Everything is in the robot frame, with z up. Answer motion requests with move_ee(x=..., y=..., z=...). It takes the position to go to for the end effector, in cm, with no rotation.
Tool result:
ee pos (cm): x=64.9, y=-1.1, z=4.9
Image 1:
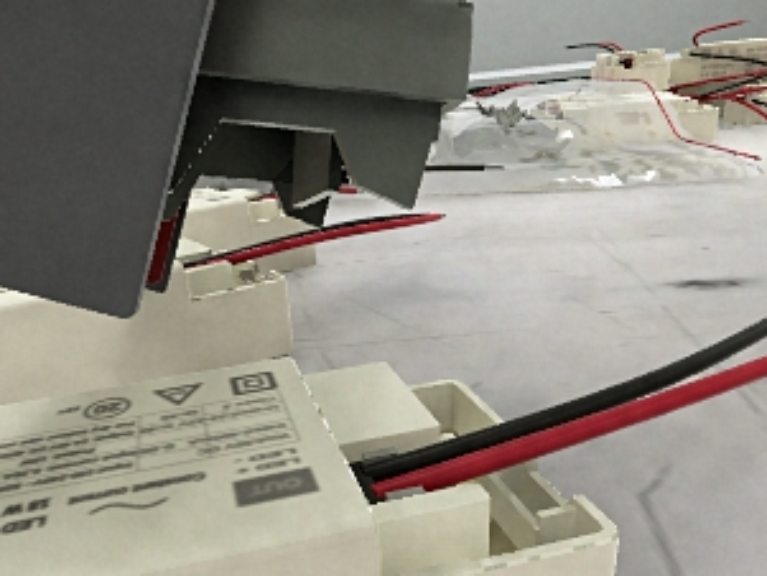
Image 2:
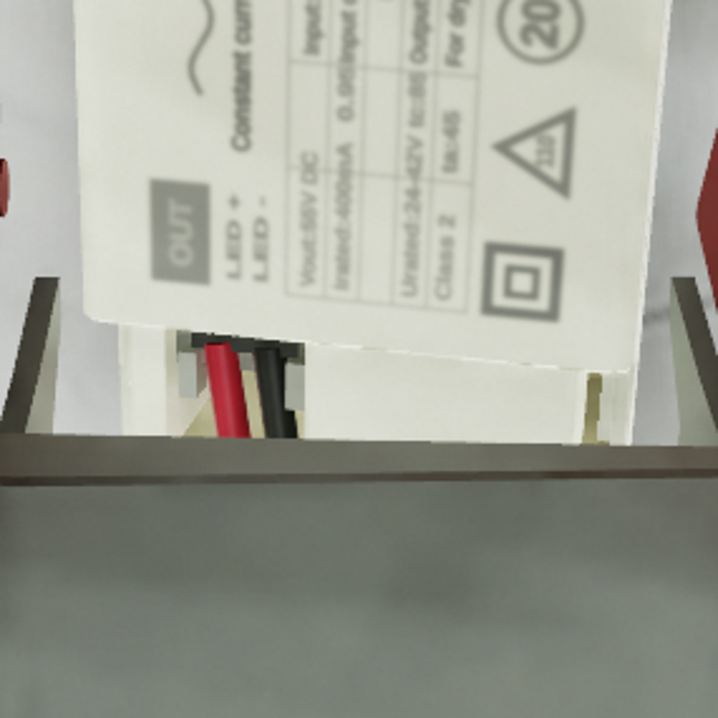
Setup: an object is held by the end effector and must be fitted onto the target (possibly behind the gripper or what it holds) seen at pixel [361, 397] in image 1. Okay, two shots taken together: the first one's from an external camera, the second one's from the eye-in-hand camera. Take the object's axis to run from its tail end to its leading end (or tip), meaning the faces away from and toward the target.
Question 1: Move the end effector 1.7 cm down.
move_ee(x=64.9, y=-1.1, z=3.2)
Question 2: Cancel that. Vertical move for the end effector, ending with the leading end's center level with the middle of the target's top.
move_ee(x=64.9, y=-1.1, z=2.6)
